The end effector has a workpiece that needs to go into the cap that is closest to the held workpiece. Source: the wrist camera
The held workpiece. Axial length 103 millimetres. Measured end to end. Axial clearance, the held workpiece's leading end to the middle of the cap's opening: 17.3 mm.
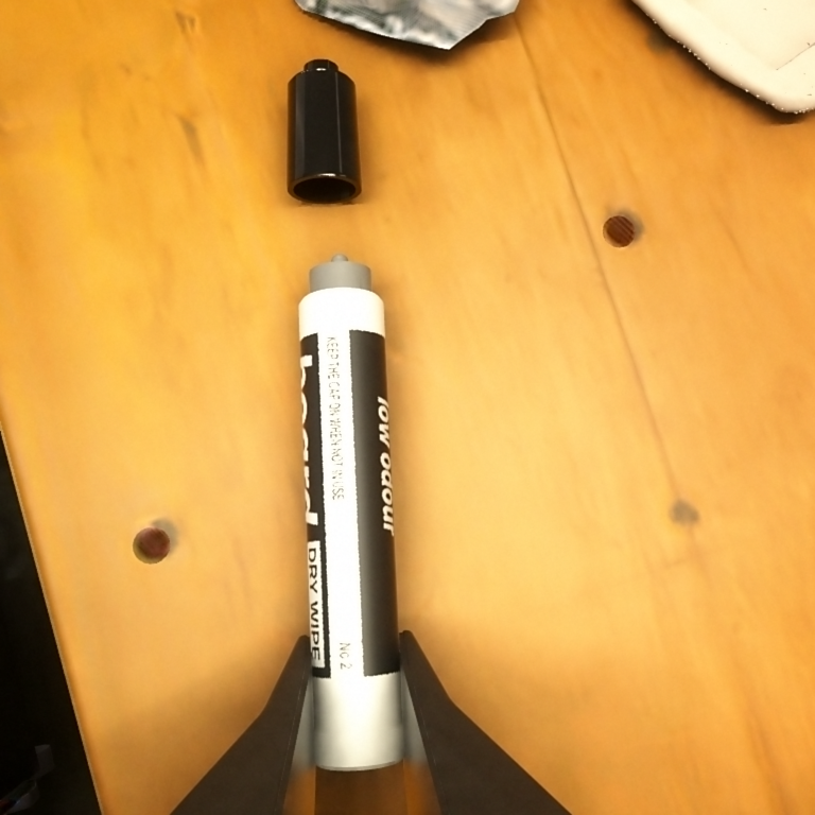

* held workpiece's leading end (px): (339, 253)
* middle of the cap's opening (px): (324, 190)
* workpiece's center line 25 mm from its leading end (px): (344, 366)
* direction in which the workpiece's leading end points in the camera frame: [-0.05, -0.98, 0.20]
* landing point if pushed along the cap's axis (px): (337, 177)

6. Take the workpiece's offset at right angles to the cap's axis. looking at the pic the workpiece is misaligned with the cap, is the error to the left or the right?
to the right

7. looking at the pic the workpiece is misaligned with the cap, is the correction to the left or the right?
to the left

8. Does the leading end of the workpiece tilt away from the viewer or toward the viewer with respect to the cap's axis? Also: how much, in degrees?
4° away

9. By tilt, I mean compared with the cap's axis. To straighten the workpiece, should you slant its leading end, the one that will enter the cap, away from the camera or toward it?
toward

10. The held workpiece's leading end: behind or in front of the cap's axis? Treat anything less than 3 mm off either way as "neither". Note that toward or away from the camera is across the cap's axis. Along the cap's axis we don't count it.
in front

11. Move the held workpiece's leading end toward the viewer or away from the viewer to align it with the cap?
away

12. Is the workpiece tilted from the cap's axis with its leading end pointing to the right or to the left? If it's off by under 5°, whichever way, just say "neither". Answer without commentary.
neither
